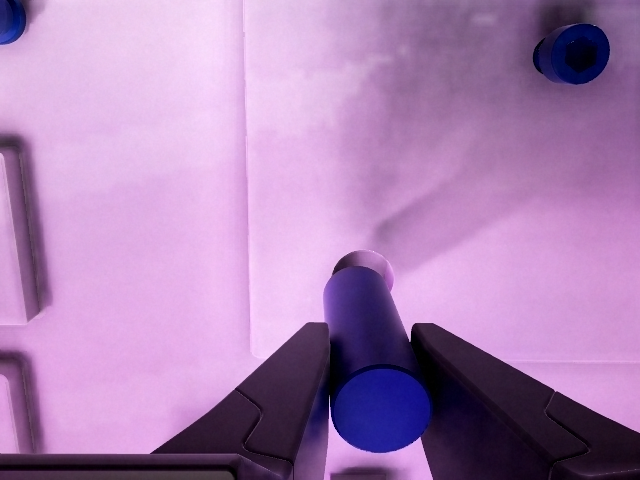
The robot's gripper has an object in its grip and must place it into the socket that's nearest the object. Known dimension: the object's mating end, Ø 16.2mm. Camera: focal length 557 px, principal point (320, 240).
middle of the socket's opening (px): (362, 279)
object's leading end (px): (356, 296)
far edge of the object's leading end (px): (362, 326)
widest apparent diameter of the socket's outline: 62 px
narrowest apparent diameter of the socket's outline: 58 px
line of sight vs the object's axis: 22.0°
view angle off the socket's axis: 20.9°
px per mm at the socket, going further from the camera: 3.5
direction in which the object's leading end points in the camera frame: [-0.01, -0.27, 0.96]
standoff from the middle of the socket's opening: 16.9 mm
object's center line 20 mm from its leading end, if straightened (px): (363, 333)
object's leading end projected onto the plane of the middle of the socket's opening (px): (351, 273)

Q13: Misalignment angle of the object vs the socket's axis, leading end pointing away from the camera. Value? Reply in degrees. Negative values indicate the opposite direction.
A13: 0.4

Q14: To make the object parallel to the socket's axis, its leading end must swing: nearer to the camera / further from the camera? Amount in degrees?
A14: nearer, 0.4°

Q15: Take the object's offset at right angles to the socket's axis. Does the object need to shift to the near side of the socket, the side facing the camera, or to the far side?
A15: far
